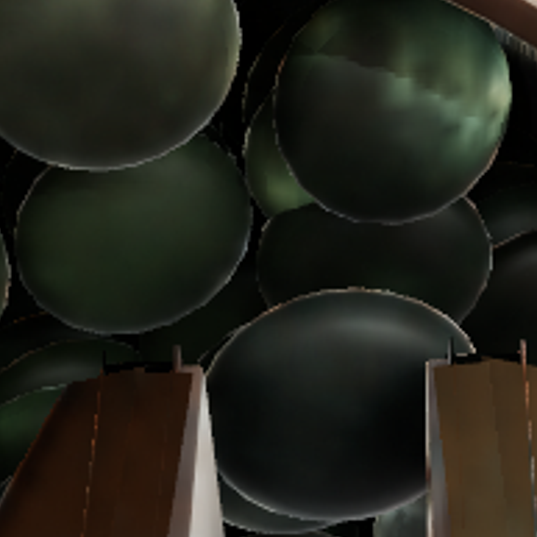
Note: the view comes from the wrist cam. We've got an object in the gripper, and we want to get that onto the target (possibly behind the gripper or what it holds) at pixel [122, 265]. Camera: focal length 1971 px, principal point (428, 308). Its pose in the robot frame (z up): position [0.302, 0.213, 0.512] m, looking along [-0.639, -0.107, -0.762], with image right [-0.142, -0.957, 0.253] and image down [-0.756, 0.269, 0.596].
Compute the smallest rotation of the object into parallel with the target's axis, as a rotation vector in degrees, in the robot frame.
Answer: [6, 0, 0]

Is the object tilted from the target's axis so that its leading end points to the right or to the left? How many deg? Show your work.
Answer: Leading end at (340, 391)
10 mm back along its center line: (357, 485)
If it were straight, that would be at (372, 481)
The difference has a component of 14.9 px to the left
At about 14.38 px/mm, that's 14.9 / 14.38 = 1.0 mm
Its rear end leans asin(1.0 / 10) = 6° that way, so its leading end points to the right
Answer: right, 6 deg

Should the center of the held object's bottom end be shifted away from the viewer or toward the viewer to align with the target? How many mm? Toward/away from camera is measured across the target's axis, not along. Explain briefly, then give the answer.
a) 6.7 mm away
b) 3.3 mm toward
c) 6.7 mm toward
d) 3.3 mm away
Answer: Leading end at (340, 391), target at (122, 265)
Gap along the axis ≈ 26.8 mm
Pushed straight on, it lands at (270, 190)
Its miss has a component of 31.5 px toward the viewer
Scale that way ≈ 9.67 px/mm
Offset = 31.5 / 9.67 = 3.3 mm
Answer: d

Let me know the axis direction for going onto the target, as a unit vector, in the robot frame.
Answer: [0.00, 0.00, -1.00]

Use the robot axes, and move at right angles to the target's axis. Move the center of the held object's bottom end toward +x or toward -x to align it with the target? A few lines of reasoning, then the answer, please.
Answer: Move to the right ≈ -13.6 mm, along [0.01, -1.00, 0.00]
Move away from the viewer ≈ 3.3 mm, along [-1.00, -0.01, 0.00]
x: -13.6 × 0.01 + 3.3 × -1.0 = -3.4 mm
Answer: -x
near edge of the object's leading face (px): (313, 282)
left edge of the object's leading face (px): (200, 422)
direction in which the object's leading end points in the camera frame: [-0.15, -0.62, 0.77]
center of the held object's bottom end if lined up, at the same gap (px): (171, 475)
